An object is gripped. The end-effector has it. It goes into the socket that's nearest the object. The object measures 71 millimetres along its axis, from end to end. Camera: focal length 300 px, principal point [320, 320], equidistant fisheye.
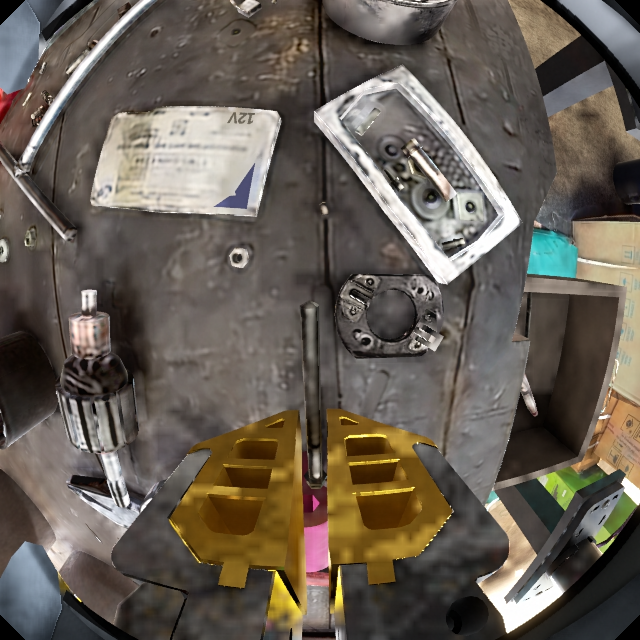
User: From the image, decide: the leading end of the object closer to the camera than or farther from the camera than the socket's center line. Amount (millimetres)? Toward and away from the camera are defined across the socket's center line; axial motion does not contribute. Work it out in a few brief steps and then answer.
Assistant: Leading end at [315, 482], socket at [305, 503]
Gap along the axis ≈ 10.2 mm
Pushed straight in, it lands at [316, 500]
Its miss has a component of 2.6 px farther from the camera
Scale that way ≈ 1.75 px/mm
Offset = 2.6 / 1.75 = 1.5 mm
So: 1.5 mm farther

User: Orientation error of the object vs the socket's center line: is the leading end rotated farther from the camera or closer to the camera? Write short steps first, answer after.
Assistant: If it were straight, the object would be seen about 47° from end-on
It's seen about 37° from end-on
Its tail end leans 47 - 37 = 10° closer to the camera, so its leading end points farther from the camera
So: farther

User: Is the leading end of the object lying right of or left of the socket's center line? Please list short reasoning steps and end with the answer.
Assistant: Leading end at [315, 482], socket at [305, 503]
Gap along the axis ≈ 10.2 mm
Pushed straight in, it lands at [316, 500]
Its miss has a component of 11.4 px right
Scale that way ≈ 2.54 px/mm
Offset = 11.4 / 2.54 = 4.5 mm
So: right

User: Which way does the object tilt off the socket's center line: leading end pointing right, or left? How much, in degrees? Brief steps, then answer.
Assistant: Leading end at [315, 482]
50 mm back along its center line: [311, 372]
If it were straight, that would be at [312, 360]
The difference has a component of 2.3 px left
At about 3.41 px/mm, that's 2.3 / 3.41 = 0.7 mm
Its tail end leans asin(0.7 / 50) = 1° that way, so its leading end points right
So: 1° right

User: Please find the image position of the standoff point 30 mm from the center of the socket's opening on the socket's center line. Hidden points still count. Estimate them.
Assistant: [301, 444]

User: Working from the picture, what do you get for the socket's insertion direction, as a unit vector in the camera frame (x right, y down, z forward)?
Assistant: [0.01, 0.98, 0.21]
